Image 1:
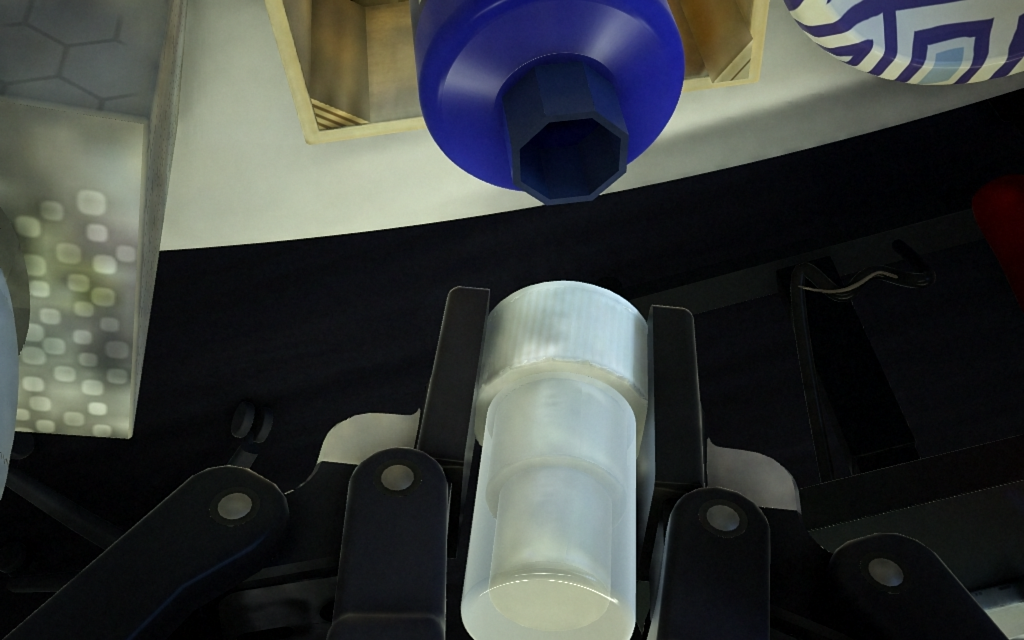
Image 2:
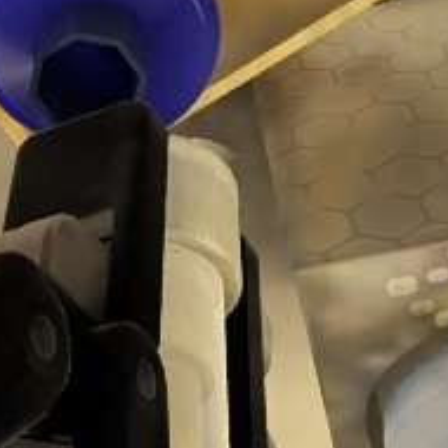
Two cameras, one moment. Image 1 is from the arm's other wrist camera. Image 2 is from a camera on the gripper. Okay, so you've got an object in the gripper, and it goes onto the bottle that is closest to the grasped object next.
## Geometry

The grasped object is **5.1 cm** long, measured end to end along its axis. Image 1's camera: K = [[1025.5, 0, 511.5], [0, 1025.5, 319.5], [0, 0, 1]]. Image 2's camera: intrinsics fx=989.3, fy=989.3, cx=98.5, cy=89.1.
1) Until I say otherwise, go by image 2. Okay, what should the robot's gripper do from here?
Swing the object's back end 14.5° closer to the camera, pivoting on its leading end. Move the object 10 mm left. Then guide it straight on.

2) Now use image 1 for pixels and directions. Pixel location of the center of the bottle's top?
(569, 160)

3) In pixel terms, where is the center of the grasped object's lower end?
(566, 347)

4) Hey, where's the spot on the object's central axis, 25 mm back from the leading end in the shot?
(558, 465)

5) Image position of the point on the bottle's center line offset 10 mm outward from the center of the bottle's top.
(578, 199)

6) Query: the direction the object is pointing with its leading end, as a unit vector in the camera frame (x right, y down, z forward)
[0.09, -0.65, 0.75]

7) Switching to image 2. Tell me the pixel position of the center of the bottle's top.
(87, 86)

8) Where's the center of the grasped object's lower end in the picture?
(145, 195)

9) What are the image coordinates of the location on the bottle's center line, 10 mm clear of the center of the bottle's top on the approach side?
(84, 113)

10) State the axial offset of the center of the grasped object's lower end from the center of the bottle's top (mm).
35

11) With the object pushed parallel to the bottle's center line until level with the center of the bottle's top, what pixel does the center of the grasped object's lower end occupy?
(145, 87)

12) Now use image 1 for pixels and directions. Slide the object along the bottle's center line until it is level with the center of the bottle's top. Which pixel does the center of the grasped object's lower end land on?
(537, 200)

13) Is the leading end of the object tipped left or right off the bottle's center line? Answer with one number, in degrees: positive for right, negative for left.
9.9

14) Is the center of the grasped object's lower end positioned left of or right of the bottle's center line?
Left

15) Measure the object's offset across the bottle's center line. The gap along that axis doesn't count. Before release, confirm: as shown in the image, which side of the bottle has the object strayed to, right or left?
Left
